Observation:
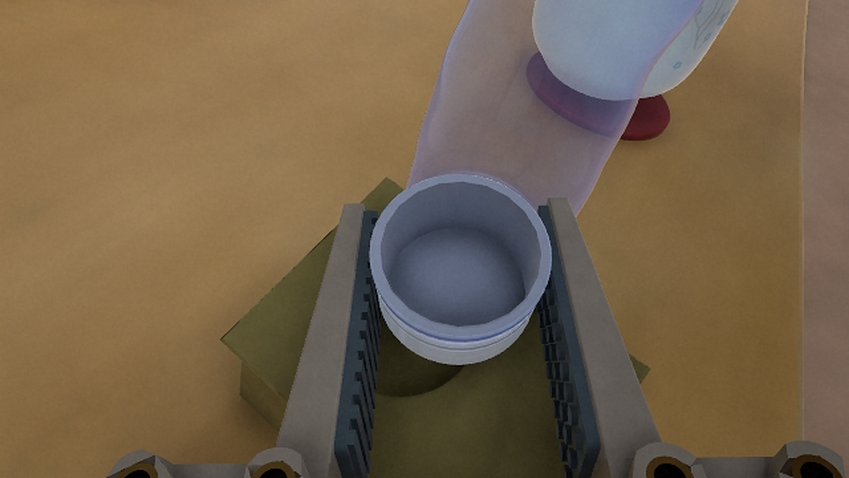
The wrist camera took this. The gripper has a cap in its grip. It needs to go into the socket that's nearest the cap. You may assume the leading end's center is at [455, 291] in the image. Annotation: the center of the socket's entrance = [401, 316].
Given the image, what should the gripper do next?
Move the cap 12.0 mm to the left and 1.7 mm toward the viewer. Then push it straight in.

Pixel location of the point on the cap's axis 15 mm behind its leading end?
[458, 262]

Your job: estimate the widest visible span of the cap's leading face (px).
151

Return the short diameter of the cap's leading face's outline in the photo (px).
140

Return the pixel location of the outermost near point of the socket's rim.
[397, 397]

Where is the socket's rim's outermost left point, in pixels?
[322, 314]

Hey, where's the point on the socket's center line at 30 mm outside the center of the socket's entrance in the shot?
[397, 264]

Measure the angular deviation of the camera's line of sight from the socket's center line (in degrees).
19

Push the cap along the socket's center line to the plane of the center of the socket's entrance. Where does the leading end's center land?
[452, 311]
